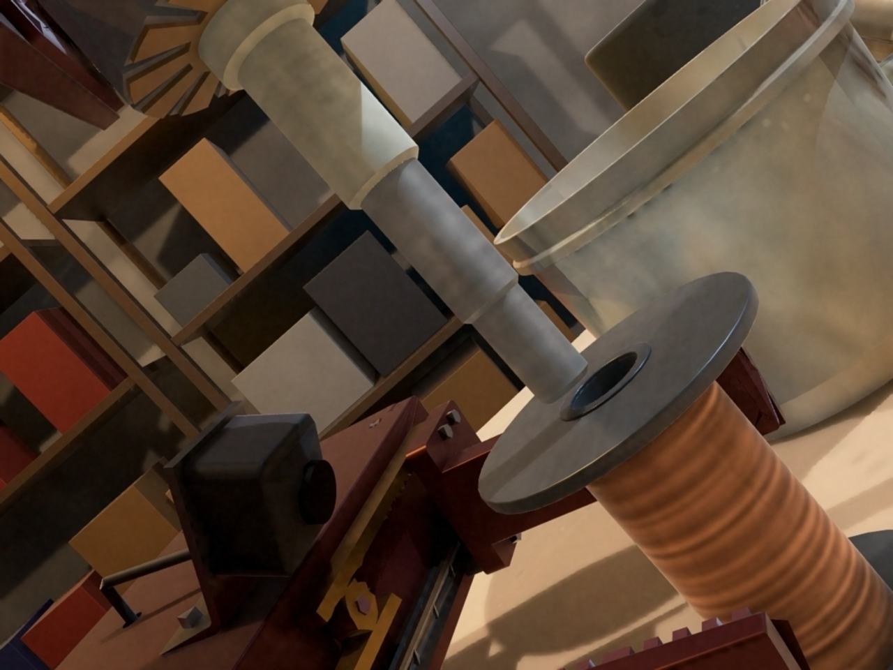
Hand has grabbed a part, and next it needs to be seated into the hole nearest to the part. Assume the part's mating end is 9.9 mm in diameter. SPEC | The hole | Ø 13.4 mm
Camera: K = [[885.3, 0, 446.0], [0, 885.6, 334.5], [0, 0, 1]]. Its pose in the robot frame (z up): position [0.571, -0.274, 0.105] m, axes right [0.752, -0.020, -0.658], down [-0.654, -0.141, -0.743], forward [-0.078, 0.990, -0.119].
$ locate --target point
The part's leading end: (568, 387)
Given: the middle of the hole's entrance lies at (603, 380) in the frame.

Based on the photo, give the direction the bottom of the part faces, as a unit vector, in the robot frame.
[0.01, -0.13, -0.99]
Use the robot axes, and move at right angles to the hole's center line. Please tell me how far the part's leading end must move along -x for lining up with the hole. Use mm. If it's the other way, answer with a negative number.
-5.1
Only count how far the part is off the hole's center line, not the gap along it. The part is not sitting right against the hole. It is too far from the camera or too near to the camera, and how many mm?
Too near to the camera, by 2.7 mm.
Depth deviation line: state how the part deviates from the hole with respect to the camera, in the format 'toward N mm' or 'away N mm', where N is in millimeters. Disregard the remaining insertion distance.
toward 2.7 mm
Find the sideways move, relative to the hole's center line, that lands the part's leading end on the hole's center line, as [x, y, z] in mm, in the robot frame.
[5.1, 2.6, 0.0]
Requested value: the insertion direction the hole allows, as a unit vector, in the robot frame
[0.00, 0.00, -1.00]
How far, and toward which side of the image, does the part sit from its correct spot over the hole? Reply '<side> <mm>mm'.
left 5.0mm
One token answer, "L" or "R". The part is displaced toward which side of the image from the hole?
L
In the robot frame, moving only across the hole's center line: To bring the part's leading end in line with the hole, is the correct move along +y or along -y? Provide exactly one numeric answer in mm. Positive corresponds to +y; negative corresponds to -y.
2.6
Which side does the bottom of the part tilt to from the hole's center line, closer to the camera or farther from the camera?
closer
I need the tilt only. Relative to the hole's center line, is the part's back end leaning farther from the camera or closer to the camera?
farther
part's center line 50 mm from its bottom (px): (363, 154)
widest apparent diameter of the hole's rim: 84 px
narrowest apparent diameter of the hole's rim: 23 px
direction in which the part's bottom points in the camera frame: [0.66, 0.75, -0.01]
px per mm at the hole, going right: 6.1
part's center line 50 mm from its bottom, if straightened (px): (360, 149)
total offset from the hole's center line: 5.7 mm
